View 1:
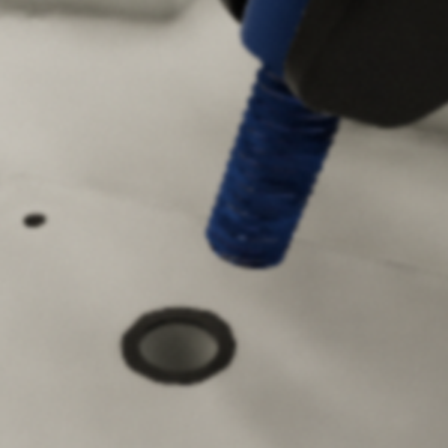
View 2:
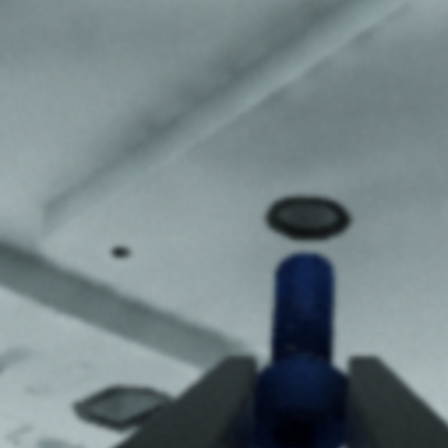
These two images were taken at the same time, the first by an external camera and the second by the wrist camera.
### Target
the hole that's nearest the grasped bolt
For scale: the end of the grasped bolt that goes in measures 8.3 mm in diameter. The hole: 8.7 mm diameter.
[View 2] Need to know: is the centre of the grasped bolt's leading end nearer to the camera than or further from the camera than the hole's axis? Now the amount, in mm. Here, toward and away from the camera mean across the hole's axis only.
Nearer, 7 mm
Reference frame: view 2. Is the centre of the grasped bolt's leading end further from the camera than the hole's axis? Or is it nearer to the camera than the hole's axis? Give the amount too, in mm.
Nearer, 7 mm
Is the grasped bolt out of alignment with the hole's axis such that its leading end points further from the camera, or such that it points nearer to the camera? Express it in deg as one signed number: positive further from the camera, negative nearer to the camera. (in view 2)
12
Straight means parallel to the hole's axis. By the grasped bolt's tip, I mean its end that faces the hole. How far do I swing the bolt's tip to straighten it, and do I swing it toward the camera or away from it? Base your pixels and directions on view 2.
12°, toward the camera
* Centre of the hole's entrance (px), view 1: [178, 344]
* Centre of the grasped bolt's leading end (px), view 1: [244, 245]
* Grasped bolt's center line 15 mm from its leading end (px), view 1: [294, 109]
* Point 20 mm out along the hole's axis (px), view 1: [182, 198]
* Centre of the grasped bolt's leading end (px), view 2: [304, 271]
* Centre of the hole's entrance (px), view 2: [308, 218]
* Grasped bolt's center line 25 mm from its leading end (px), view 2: [301, 414]
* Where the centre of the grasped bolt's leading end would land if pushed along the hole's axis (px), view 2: [307, 195]
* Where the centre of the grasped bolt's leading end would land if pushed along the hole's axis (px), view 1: [235, 333]
